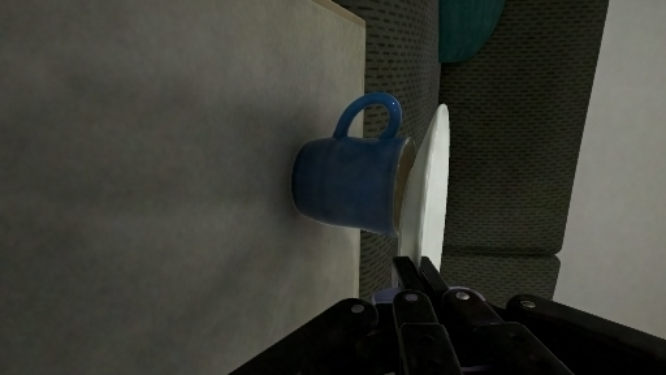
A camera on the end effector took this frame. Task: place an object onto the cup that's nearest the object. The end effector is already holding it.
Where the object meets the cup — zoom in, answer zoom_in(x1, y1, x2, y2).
zoom_in(260, 70, 550, 360)
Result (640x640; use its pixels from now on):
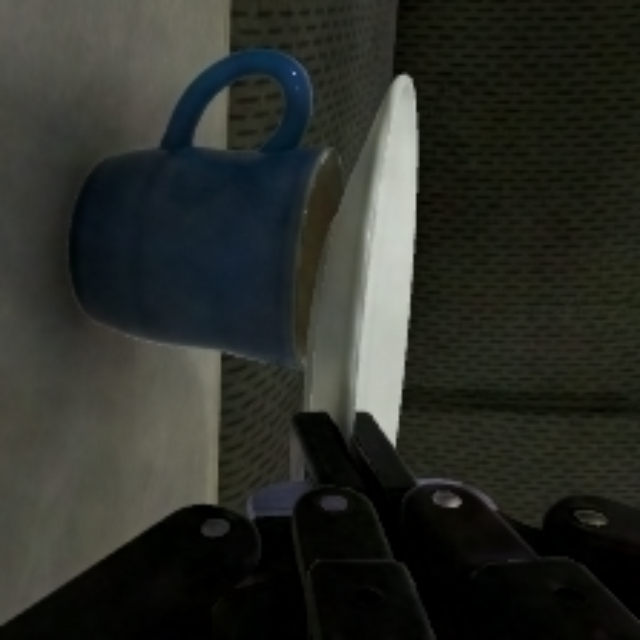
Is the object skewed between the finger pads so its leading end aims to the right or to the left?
Left
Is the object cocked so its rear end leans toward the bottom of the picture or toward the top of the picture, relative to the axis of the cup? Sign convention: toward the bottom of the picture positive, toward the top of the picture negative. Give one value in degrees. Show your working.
Leading end at [329, 340]
10 mm back along its center line: [366, 344]
If it were straight, that would be at [366, 345]
The difference has a component of 0.7 px toward the top of the picture
At about 3.77 px/mm, that's 0.7 / 3.77 = 0.2 mm
Its rear end leans asin(0.2 / 10) = 1° that way, so its leading end points toward the bottom of the picture
=> -1
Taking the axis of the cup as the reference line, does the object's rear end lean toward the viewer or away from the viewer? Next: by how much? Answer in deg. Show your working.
If it were straight, the object would be seen about 81° from end-on
It's seen about 82° from end-on
Its rear end leans 82 - 81 = 1° away from the viewer, so its leading end points toward the viewer
=> Away, 1°
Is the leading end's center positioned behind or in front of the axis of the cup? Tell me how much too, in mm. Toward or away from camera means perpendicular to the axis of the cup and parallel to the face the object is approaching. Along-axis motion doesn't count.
Hard to tell from this view: probably between 15.0 mm in front and 3.0 mm behind. I'd look again from closer, or from another side.
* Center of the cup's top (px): [322, 259]
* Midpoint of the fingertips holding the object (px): [328, 455]
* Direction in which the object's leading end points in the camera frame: [-0.93, -0.08, 0.35]
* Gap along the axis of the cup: 4.9 mm
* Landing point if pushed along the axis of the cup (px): [311, 337]
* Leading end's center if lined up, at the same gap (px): [340, 261]
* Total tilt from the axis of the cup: 1°
